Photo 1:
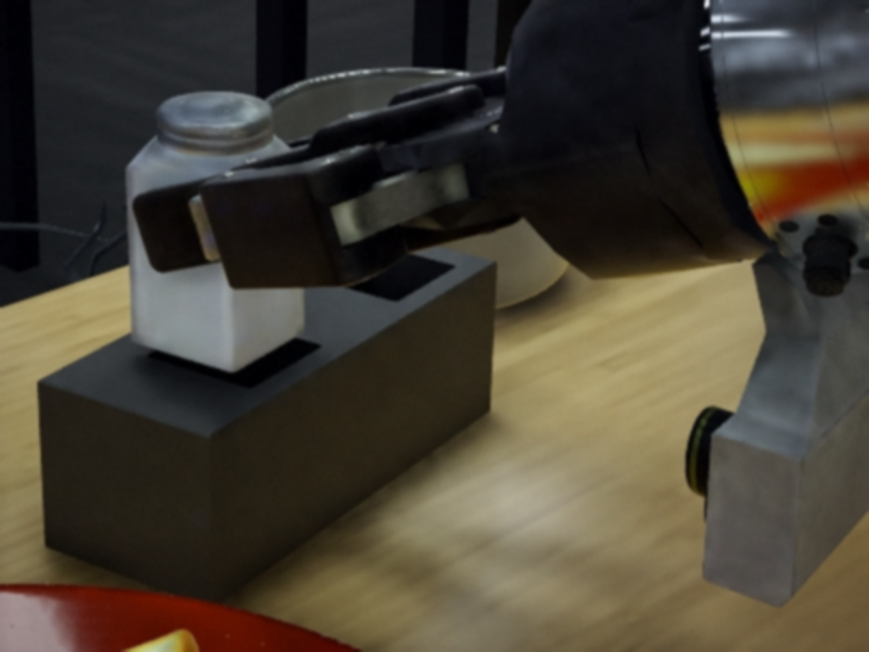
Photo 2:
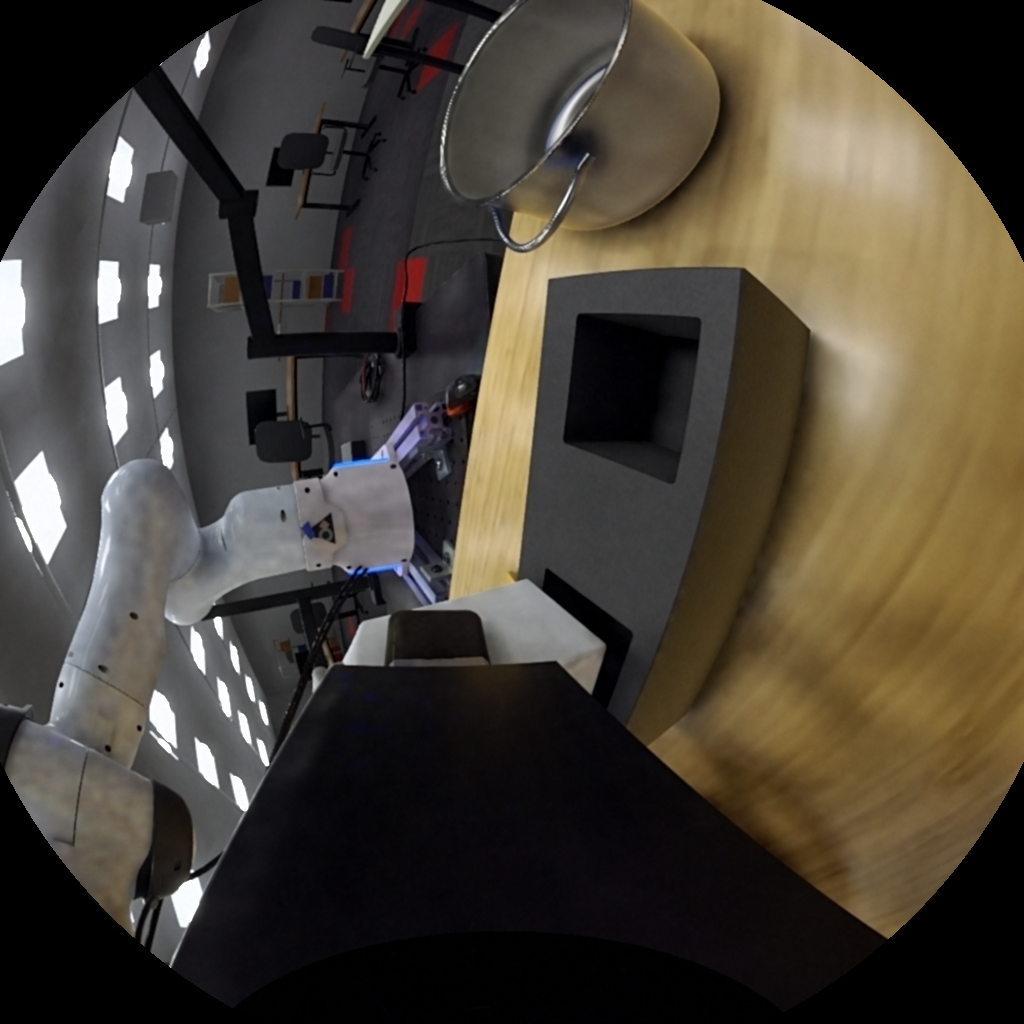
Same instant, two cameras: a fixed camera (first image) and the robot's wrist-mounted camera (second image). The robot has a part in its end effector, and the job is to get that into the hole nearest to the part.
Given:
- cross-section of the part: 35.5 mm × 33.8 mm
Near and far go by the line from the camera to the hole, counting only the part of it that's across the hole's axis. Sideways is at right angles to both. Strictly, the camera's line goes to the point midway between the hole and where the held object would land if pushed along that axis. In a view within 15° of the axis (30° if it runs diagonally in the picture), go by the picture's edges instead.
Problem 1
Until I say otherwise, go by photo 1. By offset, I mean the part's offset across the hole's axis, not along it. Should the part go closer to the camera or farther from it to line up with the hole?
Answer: Farther

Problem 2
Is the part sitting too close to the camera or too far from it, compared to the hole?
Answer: Too close

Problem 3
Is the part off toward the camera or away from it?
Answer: toward

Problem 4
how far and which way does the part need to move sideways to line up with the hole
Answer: 4.5 mm right
